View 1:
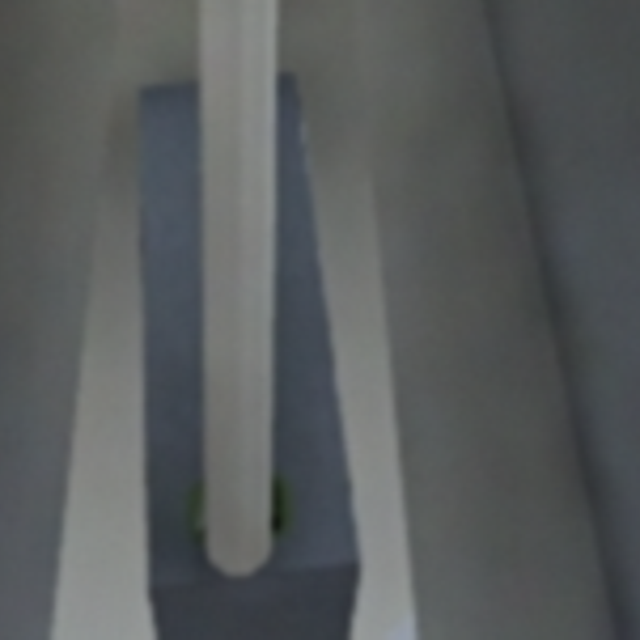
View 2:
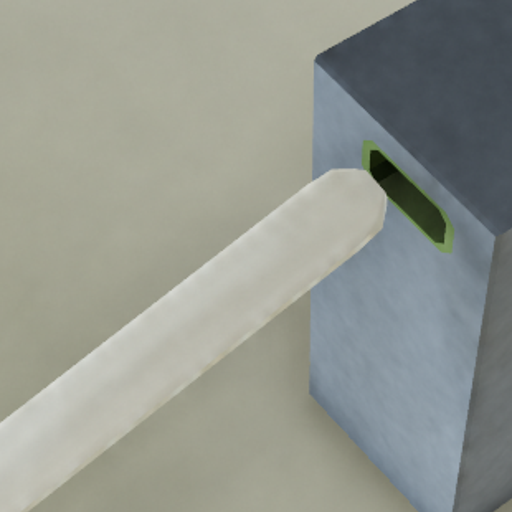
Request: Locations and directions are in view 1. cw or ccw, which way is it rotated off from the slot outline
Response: cw
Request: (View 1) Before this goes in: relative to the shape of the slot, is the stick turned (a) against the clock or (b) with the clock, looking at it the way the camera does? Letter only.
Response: b
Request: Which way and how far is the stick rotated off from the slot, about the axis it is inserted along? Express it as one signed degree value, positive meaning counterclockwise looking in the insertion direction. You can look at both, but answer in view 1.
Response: -4.9°
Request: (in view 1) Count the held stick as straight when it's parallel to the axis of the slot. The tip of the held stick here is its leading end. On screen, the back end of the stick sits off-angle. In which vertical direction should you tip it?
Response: Down
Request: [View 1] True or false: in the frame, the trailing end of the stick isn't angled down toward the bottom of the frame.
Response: True
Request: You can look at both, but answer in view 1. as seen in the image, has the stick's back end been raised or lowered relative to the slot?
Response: it's been raised.
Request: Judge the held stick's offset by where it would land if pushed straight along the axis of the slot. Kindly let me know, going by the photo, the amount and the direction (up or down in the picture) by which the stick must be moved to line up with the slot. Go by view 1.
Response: Up, 5.8 mm
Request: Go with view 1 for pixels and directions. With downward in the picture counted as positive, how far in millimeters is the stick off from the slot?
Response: +5.8 mm
